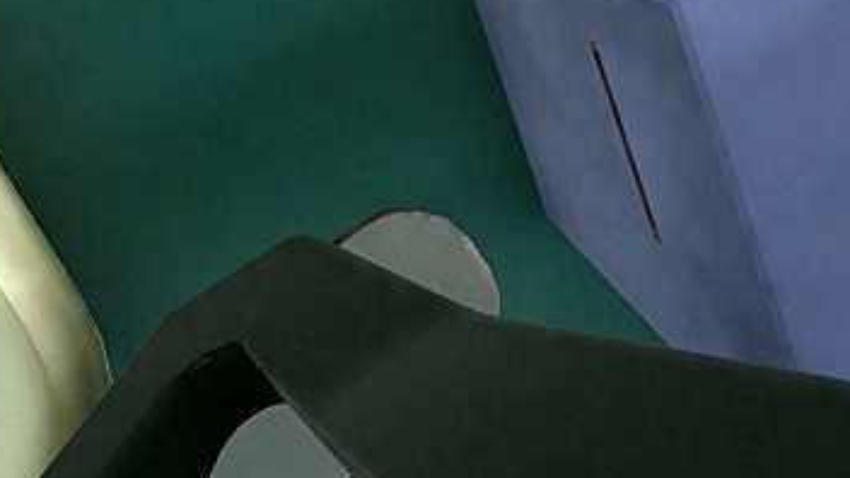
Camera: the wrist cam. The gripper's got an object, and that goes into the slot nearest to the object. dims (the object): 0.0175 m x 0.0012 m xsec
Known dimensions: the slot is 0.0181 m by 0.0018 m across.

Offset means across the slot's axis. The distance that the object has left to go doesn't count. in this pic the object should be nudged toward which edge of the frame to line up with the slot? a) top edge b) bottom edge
a

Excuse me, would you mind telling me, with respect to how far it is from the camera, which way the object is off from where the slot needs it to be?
Too near the camera

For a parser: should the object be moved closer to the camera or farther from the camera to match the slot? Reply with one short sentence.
It should be moved farther from the camera.

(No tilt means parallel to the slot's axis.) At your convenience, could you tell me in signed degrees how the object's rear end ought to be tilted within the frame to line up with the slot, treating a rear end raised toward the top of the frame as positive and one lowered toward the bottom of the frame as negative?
+18°

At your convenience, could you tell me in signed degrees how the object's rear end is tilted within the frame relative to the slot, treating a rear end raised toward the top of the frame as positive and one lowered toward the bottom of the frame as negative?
-18°

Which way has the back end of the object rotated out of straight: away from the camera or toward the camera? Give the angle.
Toward the camera, 2°
